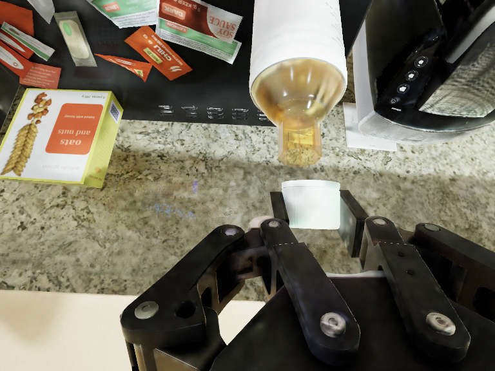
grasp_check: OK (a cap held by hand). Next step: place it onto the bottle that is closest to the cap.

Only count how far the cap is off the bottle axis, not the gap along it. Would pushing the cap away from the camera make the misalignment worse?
No
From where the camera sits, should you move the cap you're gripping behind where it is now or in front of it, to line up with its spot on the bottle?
Behind
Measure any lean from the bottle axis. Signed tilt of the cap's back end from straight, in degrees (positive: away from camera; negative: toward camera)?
+16°
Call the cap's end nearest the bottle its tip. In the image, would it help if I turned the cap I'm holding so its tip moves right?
No
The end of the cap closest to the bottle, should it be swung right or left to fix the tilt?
It should be swung left.
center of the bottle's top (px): (299, 157)
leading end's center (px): (310, 183)
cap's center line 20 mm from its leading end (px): (309, 219)
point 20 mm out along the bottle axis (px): (300, 187)
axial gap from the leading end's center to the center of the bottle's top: 21 mm
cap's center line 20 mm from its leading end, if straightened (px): (311, 217)
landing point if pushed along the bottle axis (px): (308, 151)
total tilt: 16°
